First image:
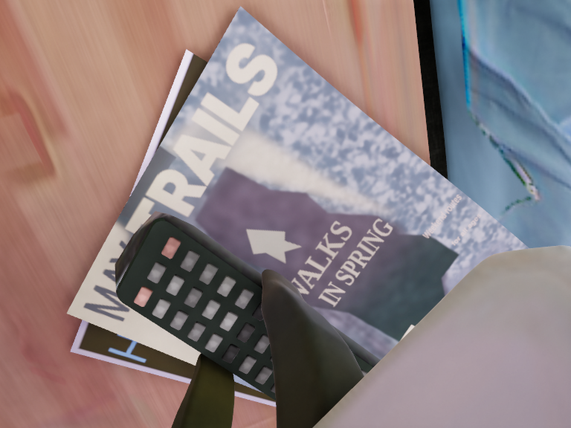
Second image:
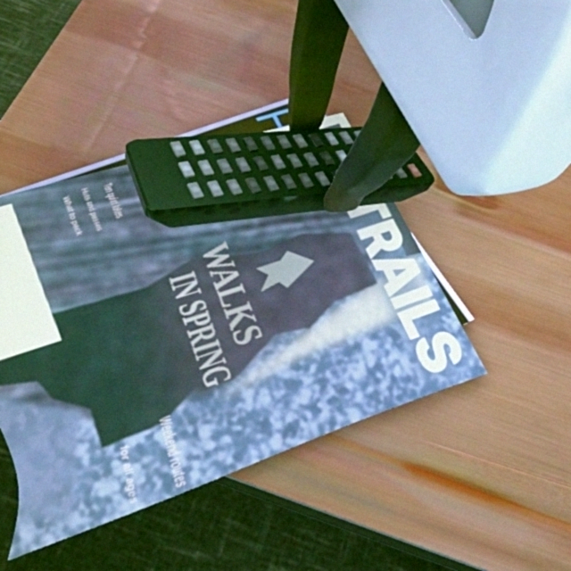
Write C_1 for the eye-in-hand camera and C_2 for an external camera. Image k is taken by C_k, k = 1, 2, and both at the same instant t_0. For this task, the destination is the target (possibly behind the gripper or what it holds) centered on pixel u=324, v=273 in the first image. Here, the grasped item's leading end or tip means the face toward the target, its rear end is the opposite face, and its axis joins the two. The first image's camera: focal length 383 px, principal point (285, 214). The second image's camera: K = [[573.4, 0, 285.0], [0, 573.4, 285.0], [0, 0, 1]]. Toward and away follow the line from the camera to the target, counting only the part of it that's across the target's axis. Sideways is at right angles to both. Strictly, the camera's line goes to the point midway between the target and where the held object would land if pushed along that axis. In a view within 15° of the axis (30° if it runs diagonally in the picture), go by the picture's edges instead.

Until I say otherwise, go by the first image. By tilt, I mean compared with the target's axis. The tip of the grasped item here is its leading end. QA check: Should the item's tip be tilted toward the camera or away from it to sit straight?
The tip should be tilted 8° toward the camera.

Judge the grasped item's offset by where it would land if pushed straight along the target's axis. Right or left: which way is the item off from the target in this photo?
It's off to the left.

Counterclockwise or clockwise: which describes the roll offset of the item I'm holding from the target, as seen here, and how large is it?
Clockwise, 2°.

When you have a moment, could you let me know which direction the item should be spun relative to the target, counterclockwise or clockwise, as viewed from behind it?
Counterclockwise

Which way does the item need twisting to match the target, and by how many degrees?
Counterclockwise, 2°

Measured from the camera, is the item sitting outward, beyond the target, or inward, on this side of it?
Inward

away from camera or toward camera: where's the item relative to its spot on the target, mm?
toward camera, 32 mm

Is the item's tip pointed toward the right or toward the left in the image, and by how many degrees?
Toward the right, 11°

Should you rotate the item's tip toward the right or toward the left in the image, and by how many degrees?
Toward the left, 11°
